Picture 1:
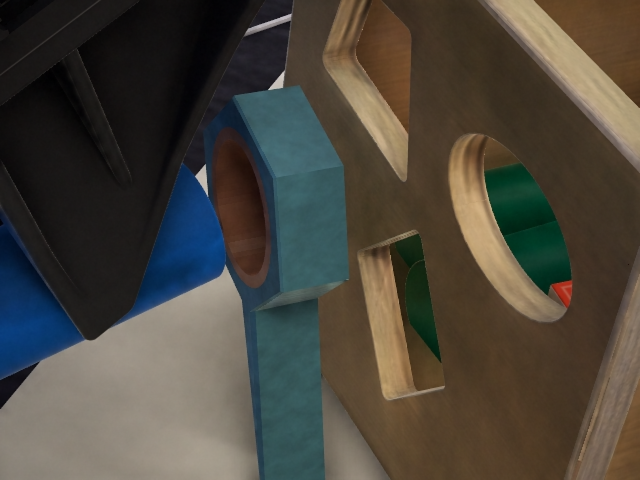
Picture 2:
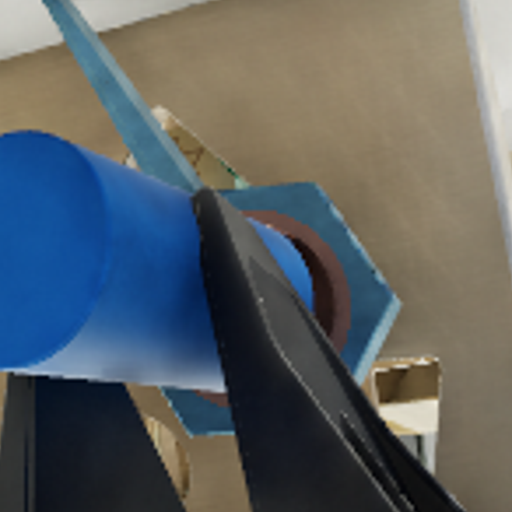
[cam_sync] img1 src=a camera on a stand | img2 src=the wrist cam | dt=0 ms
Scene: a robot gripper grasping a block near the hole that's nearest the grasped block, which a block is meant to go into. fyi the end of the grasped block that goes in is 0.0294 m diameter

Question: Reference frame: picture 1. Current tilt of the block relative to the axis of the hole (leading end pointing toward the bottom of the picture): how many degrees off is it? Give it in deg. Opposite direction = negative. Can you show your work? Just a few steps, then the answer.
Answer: Leading end at (191, 216)
30 mm back along its center line: (71, 270)
If it were straight, that would be at (59, 240)
The difference has a component of 31.0 px toward the bottom of the picture
At about 4.66 px/mm, that's 31.0 / 4.66 = 6.7 mm
Its tail end leans asin(6.7 / 30) = 13° that way, so its leading end points toward the top of the picture
Final answer: -13
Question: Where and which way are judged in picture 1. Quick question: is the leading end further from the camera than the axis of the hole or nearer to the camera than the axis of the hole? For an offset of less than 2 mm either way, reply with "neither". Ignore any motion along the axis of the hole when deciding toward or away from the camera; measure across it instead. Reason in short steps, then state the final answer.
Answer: Picture 1: leading end at (191, 216), hole at (240, 207)
Picture 2: leading end at (234, 306), hole at (250, 309)
Let g be the gap along the axis, d the offset away from picture 1's camera, and s the offset downward in picture 1
s ≈ 0.0 mm
In picture 1 it looks 11.0 mm out along the axis: 0.95 g + 0.32 d = 11.0
In picture 2 it looks 0.0 mm across the axis (down is positive): -0.91 d - 0.42 s = 0.0
Solving: g = 11.6 mm, d = 0.0 mm
Final answer: neither
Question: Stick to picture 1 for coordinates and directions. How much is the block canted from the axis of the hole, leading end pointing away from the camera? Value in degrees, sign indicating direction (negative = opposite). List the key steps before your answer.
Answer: If it were straight, the block would be seen about 73° from end-on
It's seen about 69° from end-on
Its tail end leans 73 - 69 = 4° nearer to the camera, so its leading end points further from the camera
Final answer: 4
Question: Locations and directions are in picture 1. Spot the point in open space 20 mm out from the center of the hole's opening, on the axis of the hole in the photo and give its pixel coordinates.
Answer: (155, 223)
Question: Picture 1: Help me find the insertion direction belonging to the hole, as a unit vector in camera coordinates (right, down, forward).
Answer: [0.92, -0.18, 0.36]
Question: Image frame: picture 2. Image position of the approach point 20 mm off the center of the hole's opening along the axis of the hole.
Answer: (222, 303)
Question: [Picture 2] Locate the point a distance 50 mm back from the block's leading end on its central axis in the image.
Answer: (58, 260)
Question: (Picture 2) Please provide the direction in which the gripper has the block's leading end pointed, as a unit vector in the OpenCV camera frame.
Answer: [0.45, 0.12, 0.88]
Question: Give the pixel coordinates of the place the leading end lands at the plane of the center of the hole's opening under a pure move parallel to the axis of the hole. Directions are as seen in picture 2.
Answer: (250, 309)
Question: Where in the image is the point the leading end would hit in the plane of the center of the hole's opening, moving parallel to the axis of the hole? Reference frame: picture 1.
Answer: (240, 207)
